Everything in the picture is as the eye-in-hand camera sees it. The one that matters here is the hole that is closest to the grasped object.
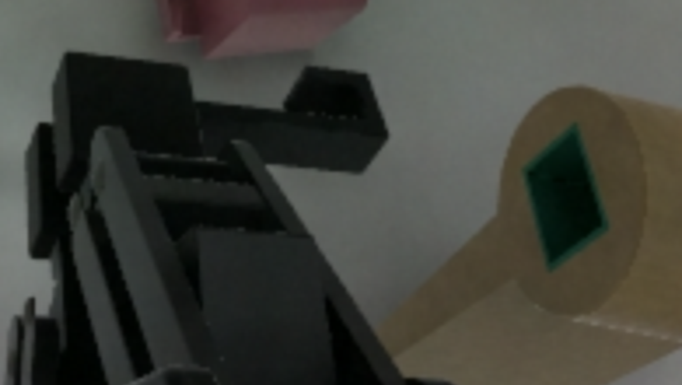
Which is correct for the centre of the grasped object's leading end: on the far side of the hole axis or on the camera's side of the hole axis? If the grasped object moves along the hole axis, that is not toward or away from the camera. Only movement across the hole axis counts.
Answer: camera's side

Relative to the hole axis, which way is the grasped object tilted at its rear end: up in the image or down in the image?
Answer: down

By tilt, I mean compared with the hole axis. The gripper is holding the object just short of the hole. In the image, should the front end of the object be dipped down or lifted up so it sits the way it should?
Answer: down

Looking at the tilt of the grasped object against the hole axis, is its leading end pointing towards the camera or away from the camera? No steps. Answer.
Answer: away

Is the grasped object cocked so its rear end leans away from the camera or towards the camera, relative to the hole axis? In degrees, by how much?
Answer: 4° towards

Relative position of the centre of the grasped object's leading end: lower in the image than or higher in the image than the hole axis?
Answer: higher

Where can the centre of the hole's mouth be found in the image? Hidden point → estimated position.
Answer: [562, 196]

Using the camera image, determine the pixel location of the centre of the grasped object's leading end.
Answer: [365, 123]

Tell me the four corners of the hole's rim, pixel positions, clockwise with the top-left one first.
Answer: [526, 172], [574, 130], [603, 224], [550, 264]

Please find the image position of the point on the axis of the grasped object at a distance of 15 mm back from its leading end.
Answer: [278, 113]

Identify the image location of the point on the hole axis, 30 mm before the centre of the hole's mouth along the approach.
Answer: [395, 159]

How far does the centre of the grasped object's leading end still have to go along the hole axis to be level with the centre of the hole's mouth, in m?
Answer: 0.0370 m

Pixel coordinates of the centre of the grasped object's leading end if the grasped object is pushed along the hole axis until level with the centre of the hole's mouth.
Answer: [574, 170]
